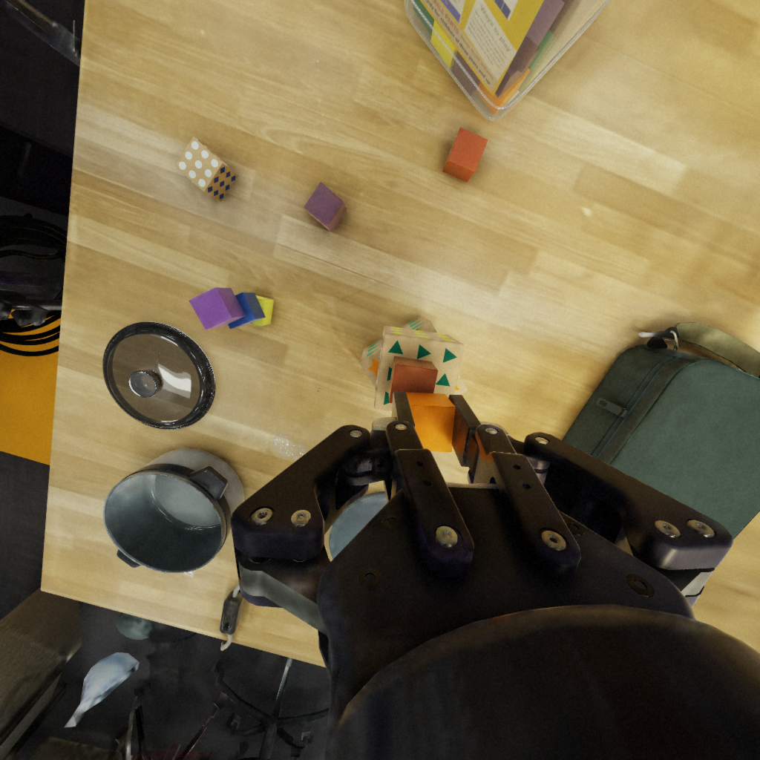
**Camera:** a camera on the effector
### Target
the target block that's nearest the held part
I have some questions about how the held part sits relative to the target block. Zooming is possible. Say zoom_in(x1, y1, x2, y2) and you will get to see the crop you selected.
zoom_in(330, 330, 500, 500)
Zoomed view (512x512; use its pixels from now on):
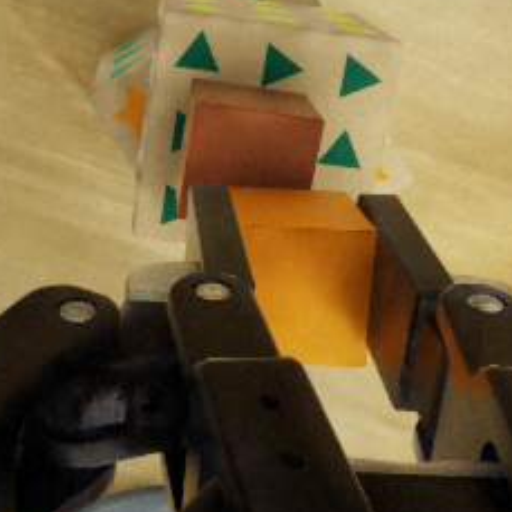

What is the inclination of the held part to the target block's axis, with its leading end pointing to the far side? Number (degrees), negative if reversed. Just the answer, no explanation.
+2

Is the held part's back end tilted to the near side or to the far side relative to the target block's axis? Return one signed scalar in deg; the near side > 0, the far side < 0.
+2

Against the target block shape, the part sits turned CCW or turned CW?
CCW

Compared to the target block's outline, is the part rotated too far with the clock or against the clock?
against

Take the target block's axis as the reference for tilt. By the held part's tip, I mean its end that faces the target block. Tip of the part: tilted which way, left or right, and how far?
3° to the left

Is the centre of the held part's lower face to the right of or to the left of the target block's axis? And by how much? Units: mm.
Right, 0.5 mm

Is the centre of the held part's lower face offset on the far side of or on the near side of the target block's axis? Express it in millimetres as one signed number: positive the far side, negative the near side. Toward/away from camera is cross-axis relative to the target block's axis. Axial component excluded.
+16.3

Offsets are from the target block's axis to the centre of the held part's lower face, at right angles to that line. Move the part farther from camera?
No
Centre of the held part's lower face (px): (277, 249)
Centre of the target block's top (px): (250, 170)
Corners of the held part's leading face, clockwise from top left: (218, 185), (347, 190), (335, 311), (210, 306)
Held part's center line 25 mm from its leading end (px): (301, 297)
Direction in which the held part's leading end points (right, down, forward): [-0.02, -0.22, 0.97]
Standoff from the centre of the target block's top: 3.4 mm
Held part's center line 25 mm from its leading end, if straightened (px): (295, 303)
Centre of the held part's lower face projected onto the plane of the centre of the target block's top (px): (275, 243)
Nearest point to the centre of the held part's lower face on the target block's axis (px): (251, 175)
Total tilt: 3°
